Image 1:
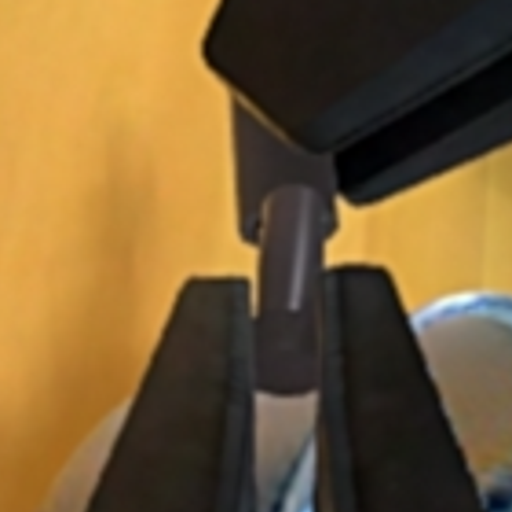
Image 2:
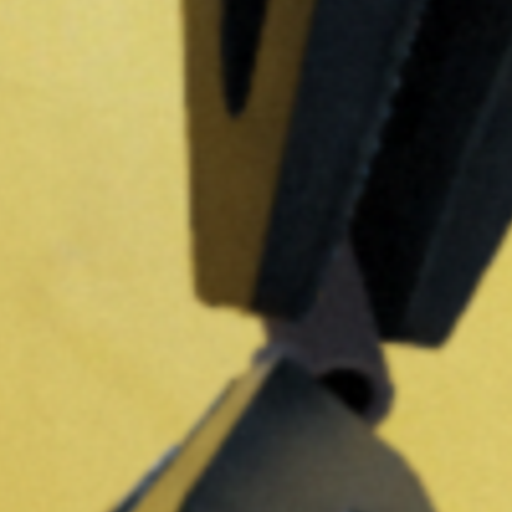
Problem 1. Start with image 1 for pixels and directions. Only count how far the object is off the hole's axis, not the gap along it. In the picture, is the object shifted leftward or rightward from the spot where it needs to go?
It's shifted rightward.
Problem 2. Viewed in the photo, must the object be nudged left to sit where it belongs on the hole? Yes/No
Yes
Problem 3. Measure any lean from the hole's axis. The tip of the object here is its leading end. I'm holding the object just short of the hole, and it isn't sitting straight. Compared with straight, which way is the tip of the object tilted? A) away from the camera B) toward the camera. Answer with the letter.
A
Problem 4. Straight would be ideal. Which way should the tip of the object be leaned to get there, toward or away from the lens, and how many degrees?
Toward the lens, 9°
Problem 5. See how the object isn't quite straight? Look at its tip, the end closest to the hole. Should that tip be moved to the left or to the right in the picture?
Left
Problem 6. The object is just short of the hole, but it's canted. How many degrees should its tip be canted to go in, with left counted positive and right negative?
+6°
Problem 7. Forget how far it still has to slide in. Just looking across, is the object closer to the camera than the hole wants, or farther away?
closer
